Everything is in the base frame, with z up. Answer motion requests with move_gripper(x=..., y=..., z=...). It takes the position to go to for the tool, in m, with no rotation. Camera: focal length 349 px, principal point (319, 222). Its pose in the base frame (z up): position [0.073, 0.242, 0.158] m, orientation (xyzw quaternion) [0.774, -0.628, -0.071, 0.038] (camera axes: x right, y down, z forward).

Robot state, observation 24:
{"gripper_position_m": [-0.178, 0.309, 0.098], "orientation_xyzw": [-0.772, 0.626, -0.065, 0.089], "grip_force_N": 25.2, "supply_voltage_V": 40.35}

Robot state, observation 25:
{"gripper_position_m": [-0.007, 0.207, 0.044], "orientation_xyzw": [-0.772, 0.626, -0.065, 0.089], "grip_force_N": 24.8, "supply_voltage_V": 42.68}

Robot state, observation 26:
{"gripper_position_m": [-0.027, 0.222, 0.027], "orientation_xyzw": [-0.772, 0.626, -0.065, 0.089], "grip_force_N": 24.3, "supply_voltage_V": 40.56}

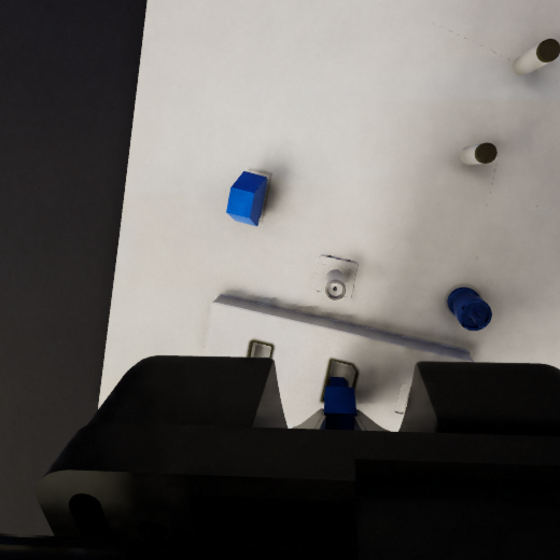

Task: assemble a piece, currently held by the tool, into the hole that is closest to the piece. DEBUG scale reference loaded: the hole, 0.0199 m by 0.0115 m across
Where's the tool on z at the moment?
0.027 m
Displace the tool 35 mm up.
move_gripper(x=-0.027, y=0.222, z=0.062)
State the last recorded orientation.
[-0.772, 0.626, -0.065, 0.089]
